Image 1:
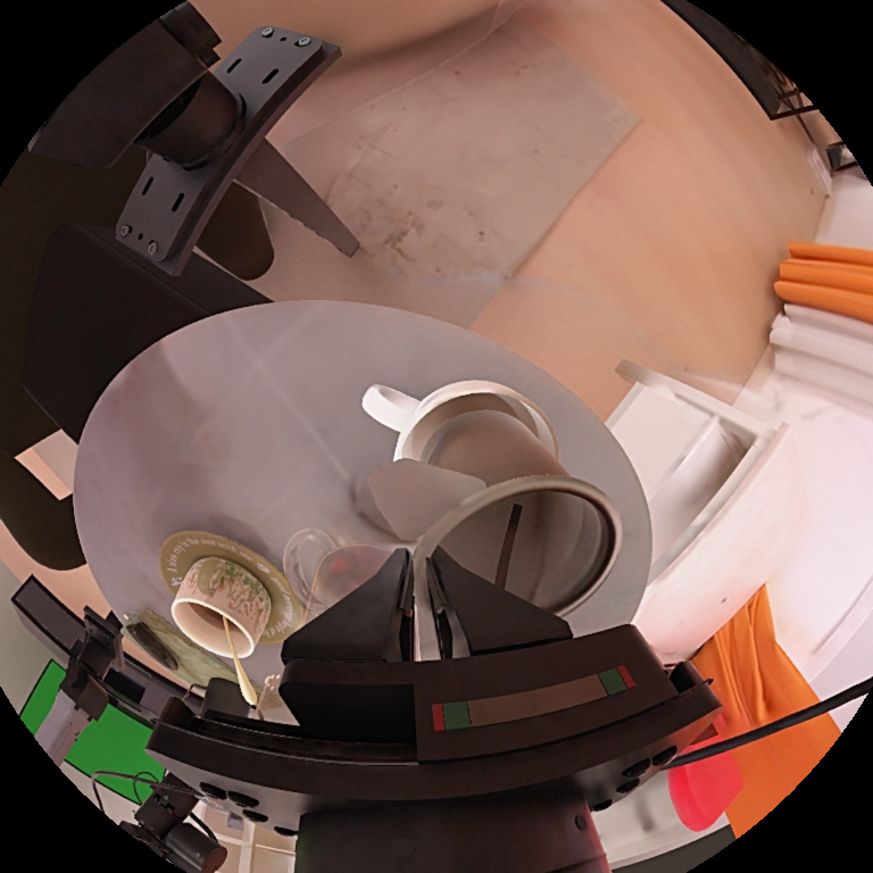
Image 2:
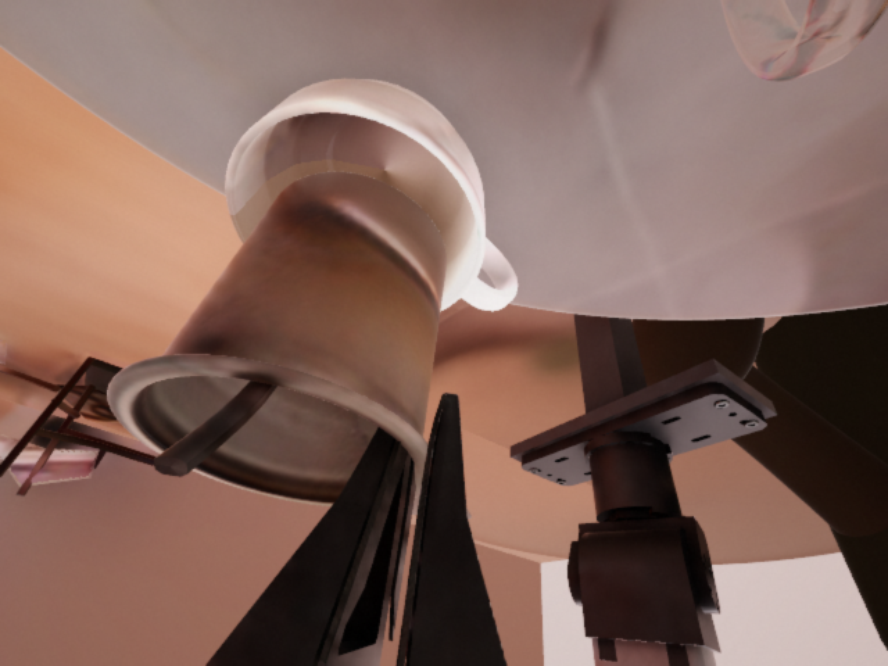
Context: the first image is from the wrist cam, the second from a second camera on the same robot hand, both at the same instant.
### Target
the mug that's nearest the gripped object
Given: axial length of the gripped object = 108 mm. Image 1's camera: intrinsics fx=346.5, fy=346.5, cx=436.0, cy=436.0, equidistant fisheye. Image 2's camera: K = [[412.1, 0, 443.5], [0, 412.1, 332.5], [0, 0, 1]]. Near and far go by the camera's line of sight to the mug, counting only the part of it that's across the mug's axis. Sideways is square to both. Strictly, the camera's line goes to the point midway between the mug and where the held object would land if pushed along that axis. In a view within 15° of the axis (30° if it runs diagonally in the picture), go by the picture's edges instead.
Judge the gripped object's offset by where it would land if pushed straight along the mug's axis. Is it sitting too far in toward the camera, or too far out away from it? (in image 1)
Too far in toward the camera
